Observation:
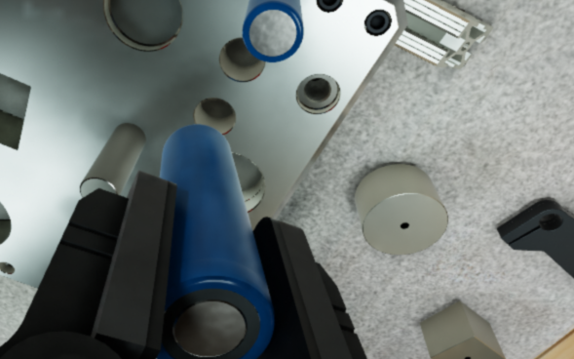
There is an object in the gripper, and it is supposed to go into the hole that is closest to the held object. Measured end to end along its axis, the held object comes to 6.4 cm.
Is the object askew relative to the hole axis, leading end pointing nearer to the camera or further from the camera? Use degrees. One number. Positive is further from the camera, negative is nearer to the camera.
13
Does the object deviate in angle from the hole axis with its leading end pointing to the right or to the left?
left
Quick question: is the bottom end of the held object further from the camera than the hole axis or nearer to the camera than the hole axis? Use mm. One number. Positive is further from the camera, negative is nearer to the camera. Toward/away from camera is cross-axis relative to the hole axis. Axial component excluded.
-2.5
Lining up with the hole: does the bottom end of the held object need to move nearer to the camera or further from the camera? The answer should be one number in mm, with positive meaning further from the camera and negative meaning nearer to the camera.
2.5
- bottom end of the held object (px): [196, 155]
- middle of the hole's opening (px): [242, 60]
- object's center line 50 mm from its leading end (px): [205, 269]
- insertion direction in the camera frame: [0.09, -0.55, 0.83]
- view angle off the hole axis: 21°
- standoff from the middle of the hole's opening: 80.4 mm
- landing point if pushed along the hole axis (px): [226, 50]
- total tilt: 15°
